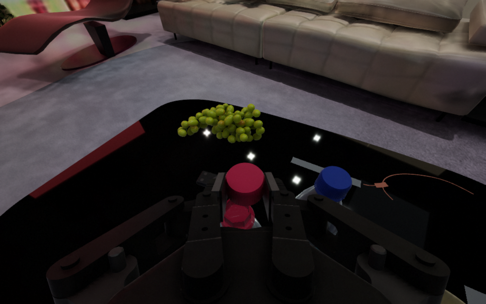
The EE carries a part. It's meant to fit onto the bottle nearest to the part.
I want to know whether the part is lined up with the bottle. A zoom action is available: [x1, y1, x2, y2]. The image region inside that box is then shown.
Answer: [210, 150, 310, 250]
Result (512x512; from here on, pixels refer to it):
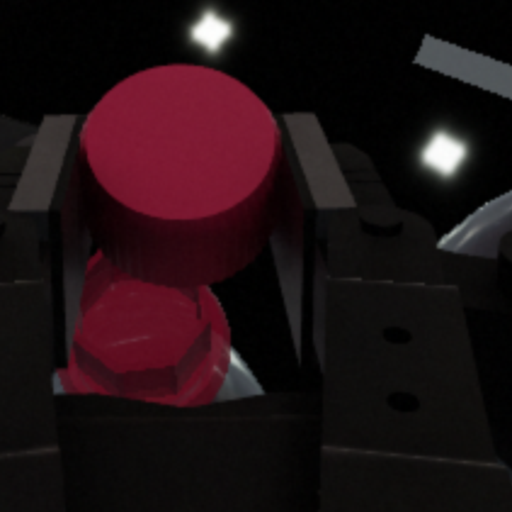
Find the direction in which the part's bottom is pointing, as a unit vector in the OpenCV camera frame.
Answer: [0.01, 0.69, 0.73]
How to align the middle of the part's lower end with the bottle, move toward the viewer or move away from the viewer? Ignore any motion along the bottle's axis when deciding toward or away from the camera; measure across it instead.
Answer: Toward
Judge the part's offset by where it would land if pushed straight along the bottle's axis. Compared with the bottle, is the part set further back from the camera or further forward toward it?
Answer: Further back
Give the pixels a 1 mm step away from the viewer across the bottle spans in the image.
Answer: 5.6
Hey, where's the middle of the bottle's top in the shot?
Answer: [138, 301]
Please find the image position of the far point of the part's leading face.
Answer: [173, 119]
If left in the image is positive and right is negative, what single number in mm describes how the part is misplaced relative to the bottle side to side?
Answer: -7.9 mm
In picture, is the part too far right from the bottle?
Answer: Yes
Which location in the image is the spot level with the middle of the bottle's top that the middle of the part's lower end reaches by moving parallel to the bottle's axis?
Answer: [182, 268]
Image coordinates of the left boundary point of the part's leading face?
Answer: [82, 204]
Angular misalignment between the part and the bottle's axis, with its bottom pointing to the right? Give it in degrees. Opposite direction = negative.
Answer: -1
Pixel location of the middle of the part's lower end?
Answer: [180, 198]
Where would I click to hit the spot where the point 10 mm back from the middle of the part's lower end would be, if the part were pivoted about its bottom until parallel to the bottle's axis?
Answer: [179, 162]
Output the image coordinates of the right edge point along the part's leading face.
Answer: [277, 192]
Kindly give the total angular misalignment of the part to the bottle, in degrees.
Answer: 1
